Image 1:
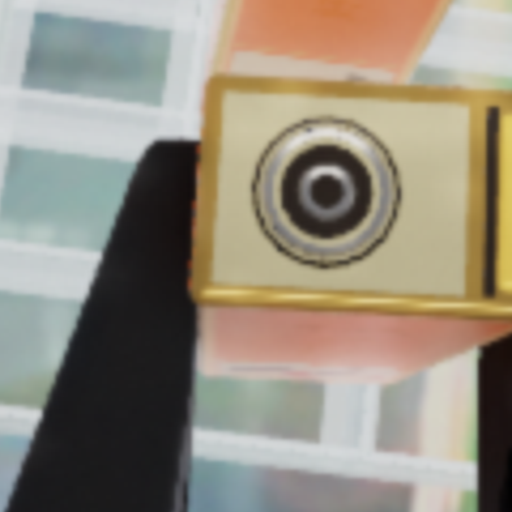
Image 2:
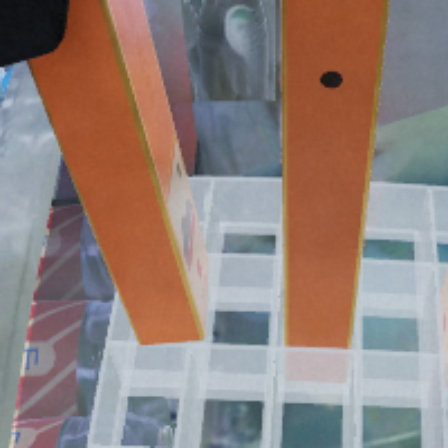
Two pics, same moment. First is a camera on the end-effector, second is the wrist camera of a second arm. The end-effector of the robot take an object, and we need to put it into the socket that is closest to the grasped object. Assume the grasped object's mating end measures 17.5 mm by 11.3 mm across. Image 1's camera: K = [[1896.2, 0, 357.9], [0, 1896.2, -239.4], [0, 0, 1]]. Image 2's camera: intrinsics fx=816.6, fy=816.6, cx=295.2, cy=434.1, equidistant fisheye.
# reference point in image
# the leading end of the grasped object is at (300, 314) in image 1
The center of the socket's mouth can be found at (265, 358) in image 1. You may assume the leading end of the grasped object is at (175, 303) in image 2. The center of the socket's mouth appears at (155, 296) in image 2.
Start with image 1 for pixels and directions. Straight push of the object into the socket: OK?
Not yet. Swing the object's top 4° right and 5° toward the top of the picture, pivoting on its bottom. Twist it 4° clockwise, as seen from its top. Move the object 2.9 mm left and 3.7 mm toward the bottom of the picture. Then guide it straight in.

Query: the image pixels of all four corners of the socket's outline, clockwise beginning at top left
(171, 270), (374, 297), (360, 449), (150, 423)

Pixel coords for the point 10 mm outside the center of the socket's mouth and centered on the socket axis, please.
(276, 341)

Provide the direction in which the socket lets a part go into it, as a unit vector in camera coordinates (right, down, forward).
[-0.14, 0.43, 0.89]

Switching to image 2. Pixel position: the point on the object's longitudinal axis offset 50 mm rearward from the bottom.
(96, 57)

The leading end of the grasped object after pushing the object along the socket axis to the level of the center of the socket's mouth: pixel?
(176, 308)

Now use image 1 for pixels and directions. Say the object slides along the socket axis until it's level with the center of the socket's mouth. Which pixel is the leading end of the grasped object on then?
(298, 317)

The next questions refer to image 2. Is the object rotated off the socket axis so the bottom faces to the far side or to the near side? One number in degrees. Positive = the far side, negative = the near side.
-5

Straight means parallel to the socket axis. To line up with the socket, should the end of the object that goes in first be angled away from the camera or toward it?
away
